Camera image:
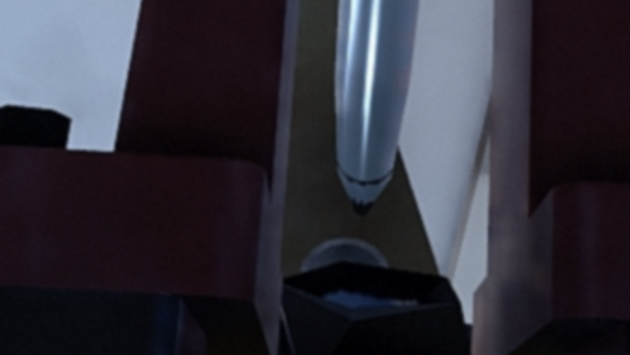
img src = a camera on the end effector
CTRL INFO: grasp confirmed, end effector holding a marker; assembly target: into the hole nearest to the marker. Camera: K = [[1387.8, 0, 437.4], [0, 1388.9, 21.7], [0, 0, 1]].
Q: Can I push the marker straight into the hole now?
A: Not yet. Swing the marker's back end 3° to the left, pivoting on its leading end. Move the marker 2.2 mm to the left and 7.9 mm nearer to the camera. Then slide it straight in.

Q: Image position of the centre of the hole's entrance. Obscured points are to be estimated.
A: (344, 275)

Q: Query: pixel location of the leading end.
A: (361, 208)

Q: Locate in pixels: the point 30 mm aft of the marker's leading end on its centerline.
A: (375, 50)

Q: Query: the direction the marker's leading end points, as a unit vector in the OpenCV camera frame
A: [-0.09, 0.68, 0.72]

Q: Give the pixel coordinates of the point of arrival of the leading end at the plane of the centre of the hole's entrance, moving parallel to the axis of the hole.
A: (361, 222)

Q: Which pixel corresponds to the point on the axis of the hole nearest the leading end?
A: (344, 261)
